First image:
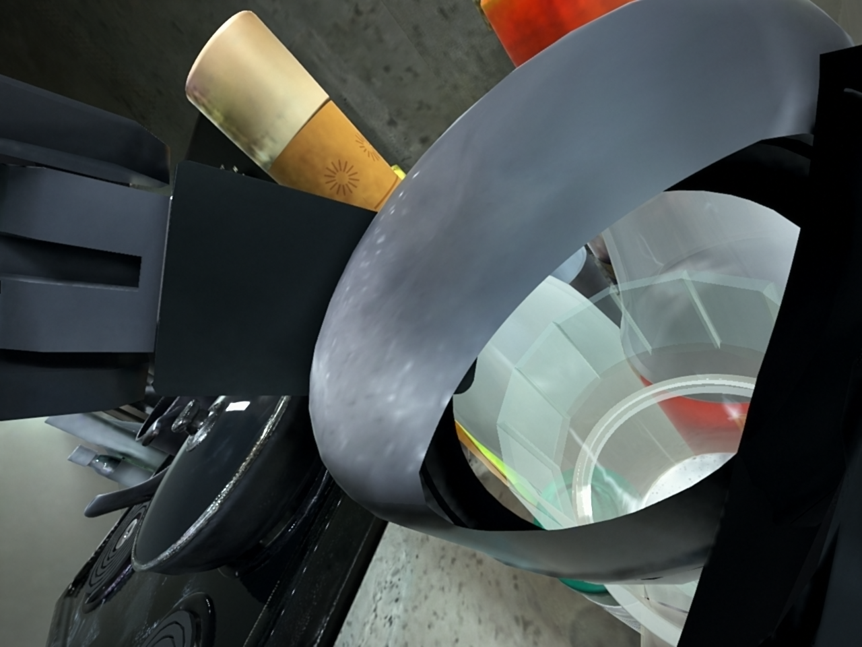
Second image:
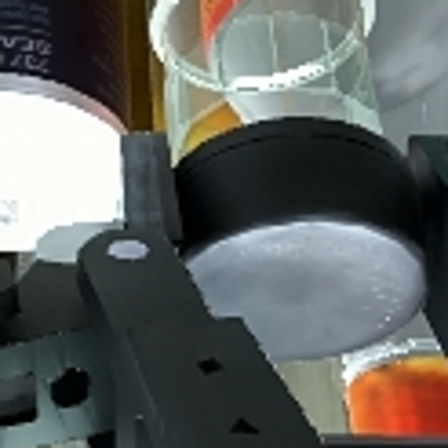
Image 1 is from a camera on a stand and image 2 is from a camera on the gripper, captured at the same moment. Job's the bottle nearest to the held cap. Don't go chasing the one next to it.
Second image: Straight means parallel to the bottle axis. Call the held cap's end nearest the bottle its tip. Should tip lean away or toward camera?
toward
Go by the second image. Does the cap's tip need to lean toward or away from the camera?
It needs to lean toward the camera.
